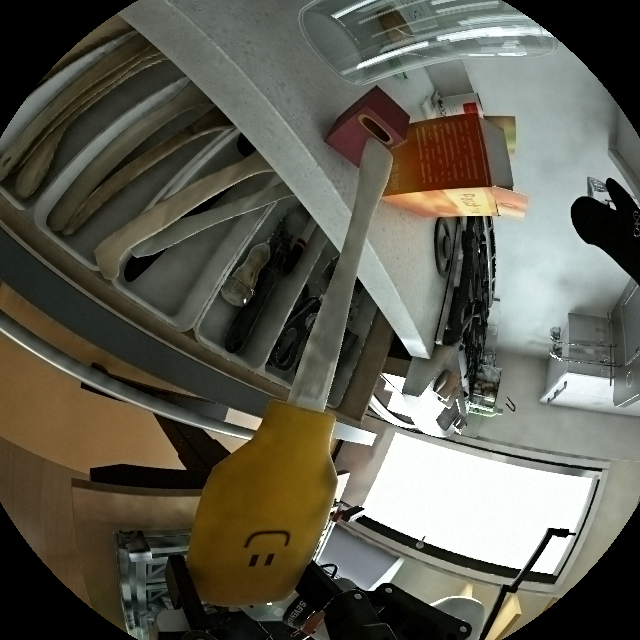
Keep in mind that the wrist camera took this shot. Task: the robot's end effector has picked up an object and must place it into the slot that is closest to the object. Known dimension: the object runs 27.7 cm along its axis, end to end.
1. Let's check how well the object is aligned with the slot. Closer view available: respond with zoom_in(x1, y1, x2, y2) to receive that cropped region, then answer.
zoom_in(280, 70, 430, 220)
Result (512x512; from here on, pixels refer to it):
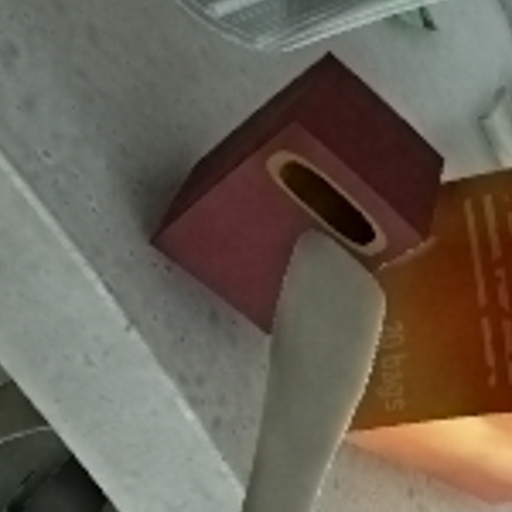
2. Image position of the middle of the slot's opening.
[328, 203]
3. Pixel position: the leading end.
[345, 262]
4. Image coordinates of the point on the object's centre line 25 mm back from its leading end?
[326, 334]
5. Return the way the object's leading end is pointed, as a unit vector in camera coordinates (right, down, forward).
[0.28, -0.92, 0.26]
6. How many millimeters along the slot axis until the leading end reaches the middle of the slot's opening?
9 mm
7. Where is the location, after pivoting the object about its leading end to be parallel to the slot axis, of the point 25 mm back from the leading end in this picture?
[320, 338]
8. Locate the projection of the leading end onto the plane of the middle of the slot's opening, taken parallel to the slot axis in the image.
[352, 239]
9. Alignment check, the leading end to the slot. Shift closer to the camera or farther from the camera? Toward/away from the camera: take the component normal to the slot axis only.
closer
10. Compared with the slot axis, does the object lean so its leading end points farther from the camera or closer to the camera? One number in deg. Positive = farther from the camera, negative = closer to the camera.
3
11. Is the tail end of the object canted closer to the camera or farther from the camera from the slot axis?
closer
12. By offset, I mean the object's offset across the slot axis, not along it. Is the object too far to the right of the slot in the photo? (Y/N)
Y
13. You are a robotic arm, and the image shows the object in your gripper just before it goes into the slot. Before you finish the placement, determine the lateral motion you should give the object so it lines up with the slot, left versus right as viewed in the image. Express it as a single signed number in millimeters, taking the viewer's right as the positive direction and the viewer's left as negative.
-7 mm
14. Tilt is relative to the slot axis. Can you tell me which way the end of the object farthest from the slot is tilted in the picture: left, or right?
Right
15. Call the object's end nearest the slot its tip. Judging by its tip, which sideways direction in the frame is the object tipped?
Left
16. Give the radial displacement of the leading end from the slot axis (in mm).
10
